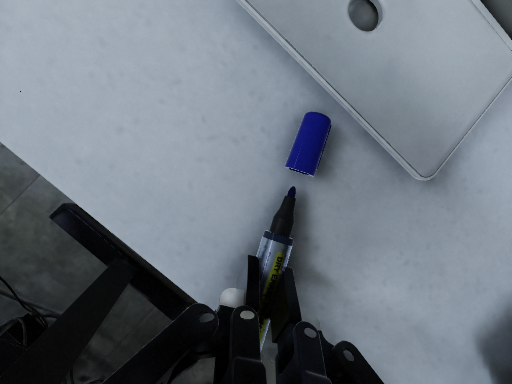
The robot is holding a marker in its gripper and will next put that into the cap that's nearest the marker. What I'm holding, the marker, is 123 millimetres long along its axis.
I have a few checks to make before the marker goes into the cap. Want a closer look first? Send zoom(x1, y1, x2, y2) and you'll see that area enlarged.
zoom(250, 140, 350, 240)
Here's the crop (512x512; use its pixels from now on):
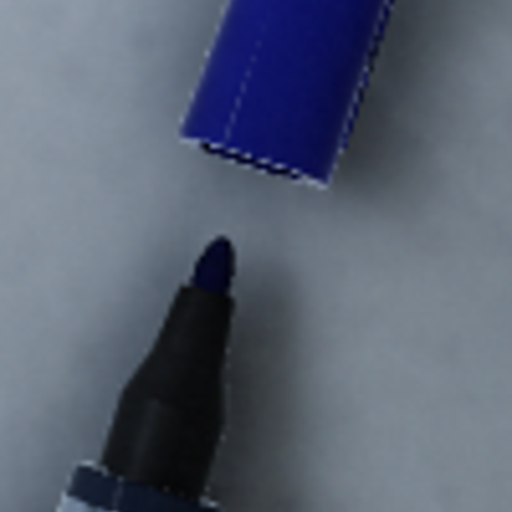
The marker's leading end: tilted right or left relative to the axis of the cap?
Left
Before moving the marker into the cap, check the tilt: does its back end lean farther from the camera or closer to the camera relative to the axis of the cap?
Closer
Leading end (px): (225, 236)
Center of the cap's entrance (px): (251, 162)
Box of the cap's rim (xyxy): [195, 143, 307, 181]
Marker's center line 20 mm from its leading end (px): (175, 398)
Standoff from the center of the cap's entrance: 9.1 mm
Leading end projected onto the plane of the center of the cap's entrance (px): (250, 163)
